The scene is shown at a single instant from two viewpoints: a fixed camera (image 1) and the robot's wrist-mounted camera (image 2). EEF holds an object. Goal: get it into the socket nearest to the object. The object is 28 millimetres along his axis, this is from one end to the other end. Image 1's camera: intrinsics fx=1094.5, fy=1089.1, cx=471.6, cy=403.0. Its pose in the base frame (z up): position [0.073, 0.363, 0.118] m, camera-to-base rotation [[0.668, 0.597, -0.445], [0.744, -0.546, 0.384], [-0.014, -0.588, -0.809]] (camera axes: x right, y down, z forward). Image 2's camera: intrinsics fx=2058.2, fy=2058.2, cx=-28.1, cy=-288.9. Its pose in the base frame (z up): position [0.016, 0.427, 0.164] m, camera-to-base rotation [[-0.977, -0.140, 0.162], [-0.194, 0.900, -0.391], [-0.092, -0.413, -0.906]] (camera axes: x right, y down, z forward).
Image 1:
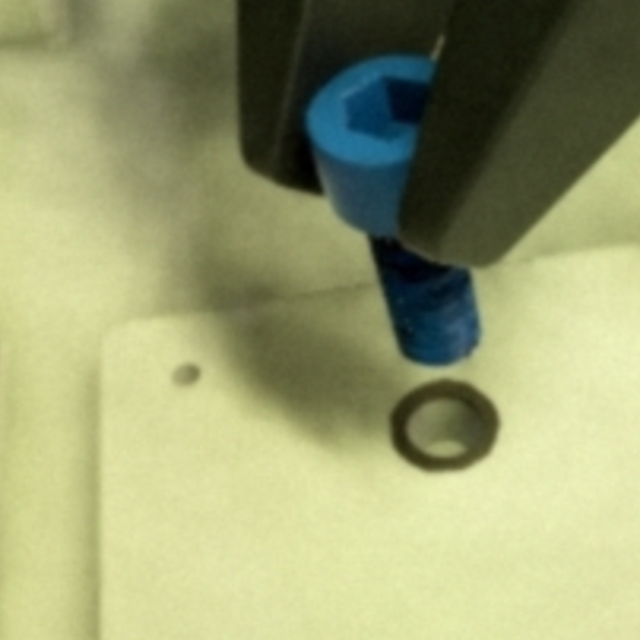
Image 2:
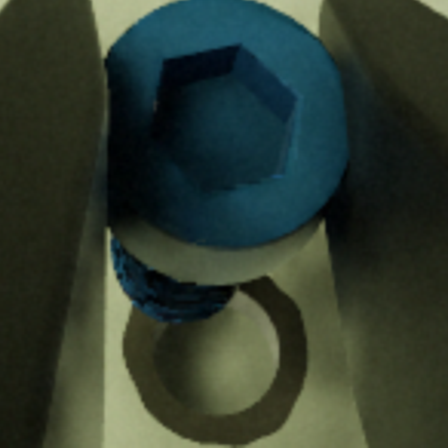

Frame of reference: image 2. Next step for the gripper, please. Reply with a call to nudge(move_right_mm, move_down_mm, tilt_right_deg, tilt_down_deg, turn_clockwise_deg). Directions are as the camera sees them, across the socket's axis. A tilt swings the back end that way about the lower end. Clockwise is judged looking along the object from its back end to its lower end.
nudge(2.5, 2.9, -5, 4, 0)
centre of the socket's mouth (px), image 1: (444, 425)
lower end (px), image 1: (439, 336)
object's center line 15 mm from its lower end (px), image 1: (414, 227)
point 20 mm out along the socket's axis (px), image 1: (437, 310)
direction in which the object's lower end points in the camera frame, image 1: [0.12, 0.58, 0.80]
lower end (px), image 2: (177, 254)
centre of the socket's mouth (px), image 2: (215, 348)
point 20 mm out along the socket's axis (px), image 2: (220, 304)
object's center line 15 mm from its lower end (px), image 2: (199, 188)
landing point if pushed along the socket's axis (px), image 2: (178, 305)
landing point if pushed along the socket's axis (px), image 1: (446, 452)
